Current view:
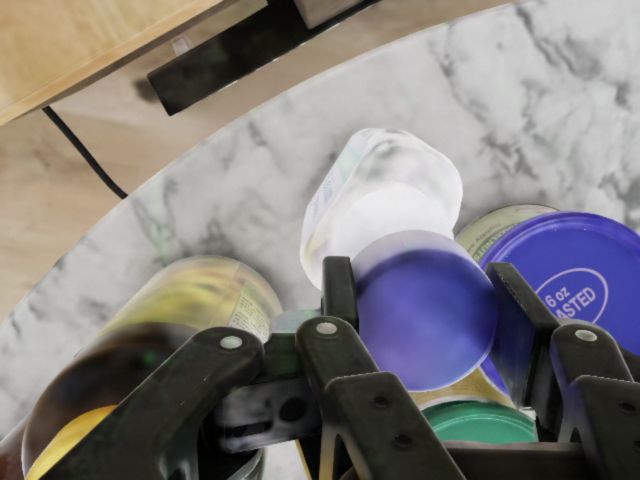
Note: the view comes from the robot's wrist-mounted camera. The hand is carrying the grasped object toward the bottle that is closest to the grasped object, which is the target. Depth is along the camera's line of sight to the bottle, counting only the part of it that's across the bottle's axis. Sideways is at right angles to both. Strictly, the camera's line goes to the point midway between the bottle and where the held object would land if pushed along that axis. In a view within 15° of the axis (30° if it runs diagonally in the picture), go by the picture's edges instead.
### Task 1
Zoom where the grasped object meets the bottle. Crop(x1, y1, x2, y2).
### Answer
crop(230, 110, 560, 440)
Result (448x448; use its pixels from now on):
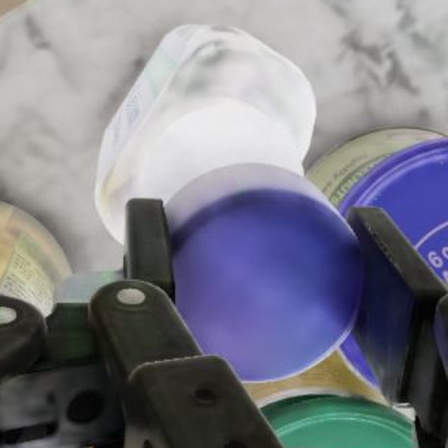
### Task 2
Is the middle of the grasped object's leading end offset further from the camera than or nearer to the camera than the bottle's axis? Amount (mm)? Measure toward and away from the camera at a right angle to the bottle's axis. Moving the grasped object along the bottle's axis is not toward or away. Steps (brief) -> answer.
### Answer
Leading end at (244, 254), bottle at (222, 187)
Gap along the axis ≈ 17.6 mm
Pushed straight on, it lands at (233, 230)
Its miss has a component of 44.1 px further from the camera
Scale that way ≈ 4.35 px/mm
Offset = 44.1 / 4.35 = 10.1 mm
Answer: Further, 10.1 mm
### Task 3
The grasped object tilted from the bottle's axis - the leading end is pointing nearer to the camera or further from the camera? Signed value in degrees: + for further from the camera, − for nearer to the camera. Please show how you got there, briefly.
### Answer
If it were straight, the grasped object would be seen about 19° from end-on
It's seen about 26° from end-on
Its tail end leans 26 - 19 = 7° further from the camera, so its leading end points nearer to the camera
Answer: -7
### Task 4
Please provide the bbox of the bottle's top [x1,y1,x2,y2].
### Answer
[140, 105, 304, 265]
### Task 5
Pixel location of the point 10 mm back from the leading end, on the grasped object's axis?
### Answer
(254, 275)
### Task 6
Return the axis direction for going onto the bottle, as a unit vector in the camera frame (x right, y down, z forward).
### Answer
[0.00, -0.21, 0.98]
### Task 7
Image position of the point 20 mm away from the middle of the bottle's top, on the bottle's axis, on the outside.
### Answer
(234, 209)
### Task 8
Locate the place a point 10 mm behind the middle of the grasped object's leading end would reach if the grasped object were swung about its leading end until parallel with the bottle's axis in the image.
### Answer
(252, 269)
